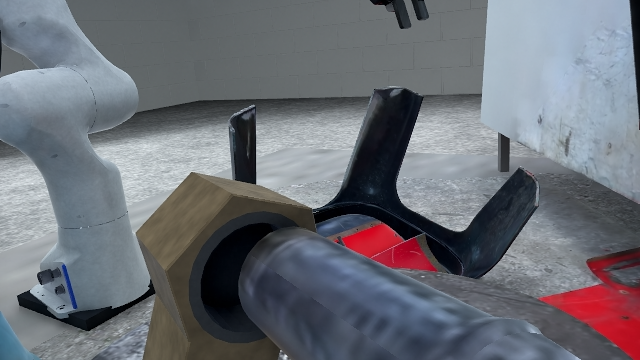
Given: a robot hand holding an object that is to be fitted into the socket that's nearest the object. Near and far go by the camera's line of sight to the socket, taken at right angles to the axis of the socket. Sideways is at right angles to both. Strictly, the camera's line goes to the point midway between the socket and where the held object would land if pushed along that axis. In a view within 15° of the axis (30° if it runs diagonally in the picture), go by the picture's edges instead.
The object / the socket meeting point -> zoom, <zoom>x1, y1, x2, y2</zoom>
<zoom>110, 10, 460, 360</zoom>
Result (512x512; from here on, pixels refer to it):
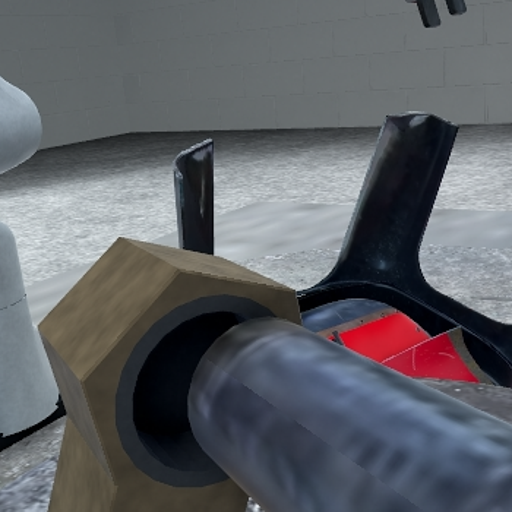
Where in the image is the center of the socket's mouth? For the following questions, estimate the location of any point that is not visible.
[212, 392]
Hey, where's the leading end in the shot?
[259, 392]
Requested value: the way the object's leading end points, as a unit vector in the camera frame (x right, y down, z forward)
[-0.51, -0.14, 0.85]
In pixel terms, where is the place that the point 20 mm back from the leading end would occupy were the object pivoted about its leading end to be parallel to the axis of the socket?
[314, 433]
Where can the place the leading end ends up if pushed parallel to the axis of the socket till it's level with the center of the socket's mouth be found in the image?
[256, 390]
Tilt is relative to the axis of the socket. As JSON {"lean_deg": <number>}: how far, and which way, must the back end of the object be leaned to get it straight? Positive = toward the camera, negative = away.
{"lean_deg": -2}
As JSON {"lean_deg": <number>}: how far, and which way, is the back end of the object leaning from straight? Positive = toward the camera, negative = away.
{"lean_deg": 2}
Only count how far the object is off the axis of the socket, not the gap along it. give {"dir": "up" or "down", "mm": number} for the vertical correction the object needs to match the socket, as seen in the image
{"dir": "down", "mm": 5}
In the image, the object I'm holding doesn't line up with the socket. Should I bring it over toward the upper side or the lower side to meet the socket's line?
lower
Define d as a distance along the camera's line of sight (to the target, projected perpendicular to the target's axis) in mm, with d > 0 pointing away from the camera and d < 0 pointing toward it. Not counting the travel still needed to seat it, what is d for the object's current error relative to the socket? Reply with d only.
8
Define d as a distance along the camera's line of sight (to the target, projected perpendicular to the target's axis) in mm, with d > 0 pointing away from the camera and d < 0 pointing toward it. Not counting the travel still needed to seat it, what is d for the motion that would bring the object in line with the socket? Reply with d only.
-8
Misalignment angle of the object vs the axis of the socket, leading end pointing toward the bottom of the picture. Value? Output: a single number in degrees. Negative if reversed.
+1
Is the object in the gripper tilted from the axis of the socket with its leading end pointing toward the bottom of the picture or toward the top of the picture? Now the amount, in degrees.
Down, 1 degree
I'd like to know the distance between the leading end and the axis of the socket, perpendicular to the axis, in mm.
9 mm
